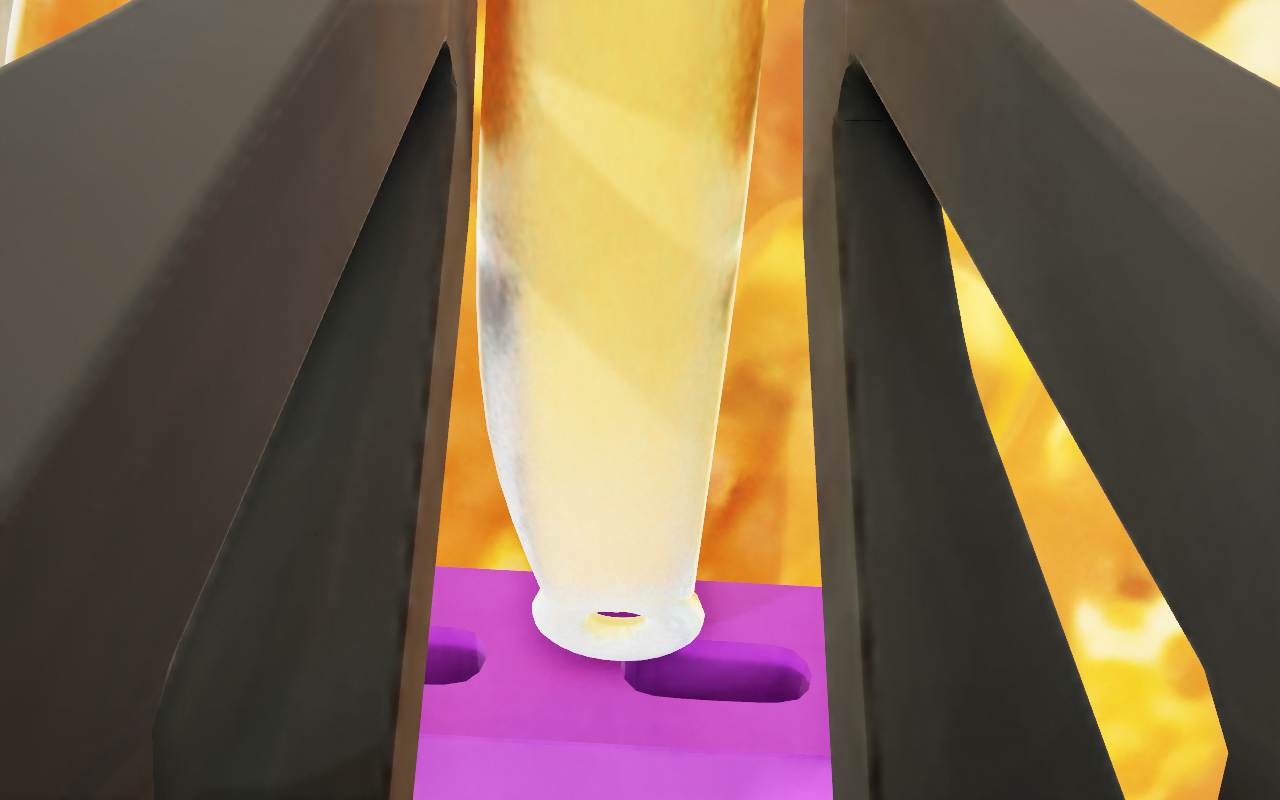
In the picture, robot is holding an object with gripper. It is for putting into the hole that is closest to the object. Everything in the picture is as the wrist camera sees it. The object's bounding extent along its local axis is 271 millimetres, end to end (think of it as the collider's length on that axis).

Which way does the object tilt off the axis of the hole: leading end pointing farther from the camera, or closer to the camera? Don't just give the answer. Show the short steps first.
Leading end at (617, 651)
50 mm back along its center line: (621, 426)
If it were straight, that would be at (628, 358)
The difference has a component of 61.3 px closer to the camera
At about 6.13 px/mm, that's 61.3 / 6.13 = 10.0 mm
Its rear end leans asin(10.0 / 50) = 12° that way, so its leading end points farther from the camera
Answer: Farther
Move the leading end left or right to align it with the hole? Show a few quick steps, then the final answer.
Leading end at (617, 651), hole at (716, 669)
Gap along the axis ≈ 3.2 mm
Pushed straight in, it lands at (616, 665)
Its miss has a component of 99.2 px left
Scale that way ≈ 7.22 px/mm
Offset = 99.2 / 7.22 = 13.7 mm
Answer: Right
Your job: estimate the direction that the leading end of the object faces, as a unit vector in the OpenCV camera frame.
[-0.02, 0.63, 0.77]
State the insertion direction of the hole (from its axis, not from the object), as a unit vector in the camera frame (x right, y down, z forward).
[-0.04, 0.77, 0.63]
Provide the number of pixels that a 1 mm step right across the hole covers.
7.2
